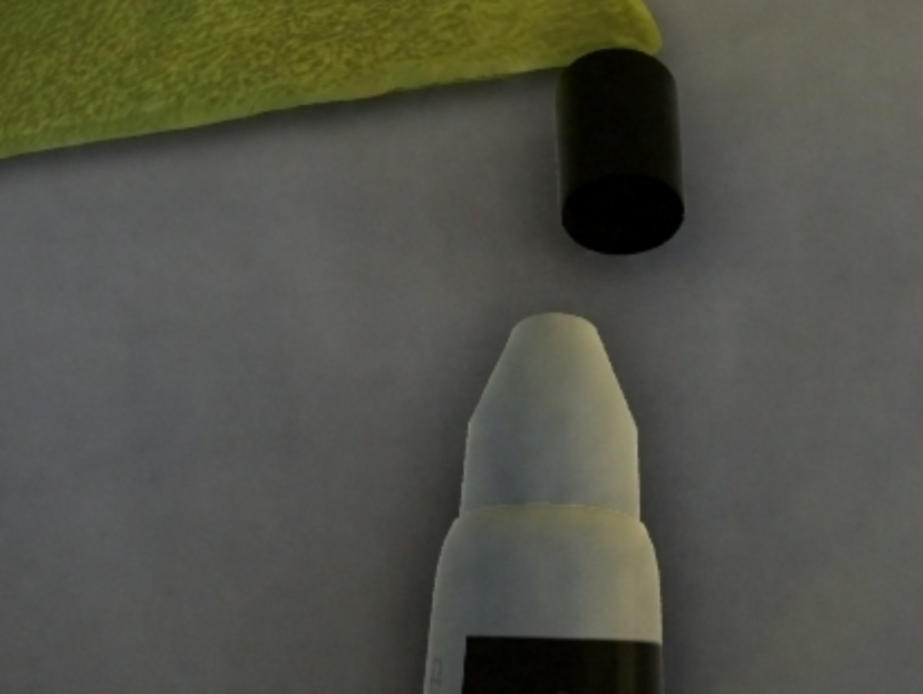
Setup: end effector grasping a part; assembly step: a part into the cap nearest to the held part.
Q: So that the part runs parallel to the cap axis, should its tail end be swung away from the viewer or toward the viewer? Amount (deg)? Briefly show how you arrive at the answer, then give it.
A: If it were straight, the part would be seen about 58° from end-on
It's seen about 58° from end-on
Its tail end leans 58 - 58 = 0°
So: 0 degrees
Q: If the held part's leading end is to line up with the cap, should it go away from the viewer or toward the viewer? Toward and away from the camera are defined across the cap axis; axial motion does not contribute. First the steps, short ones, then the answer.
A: Leading end at (555,336), cap at (623,215)
Gap along the axis ≈ 20.5 mm
Pushed straight in, it lands at (560,181)
Its miss has a component of 34.2 px toward the viewer
Scale that way ≈ 5.9 px/mm
Offset = 34.2 / 5.9 = 5.8 mm
So: away
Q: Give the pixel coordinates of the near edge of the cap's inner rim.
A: (624,171)
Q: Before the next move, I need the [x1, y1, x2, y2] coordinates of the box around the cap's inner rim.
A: [561, 171, 683, 253]
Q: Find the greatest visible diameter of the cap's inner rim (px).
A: 122 px
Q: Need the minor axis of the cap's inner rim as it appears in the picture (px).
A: 82 px
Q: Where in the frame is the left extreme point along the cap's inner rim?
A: (561,216)
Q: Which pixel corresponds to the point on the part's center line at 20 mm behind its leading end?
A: (548,544)
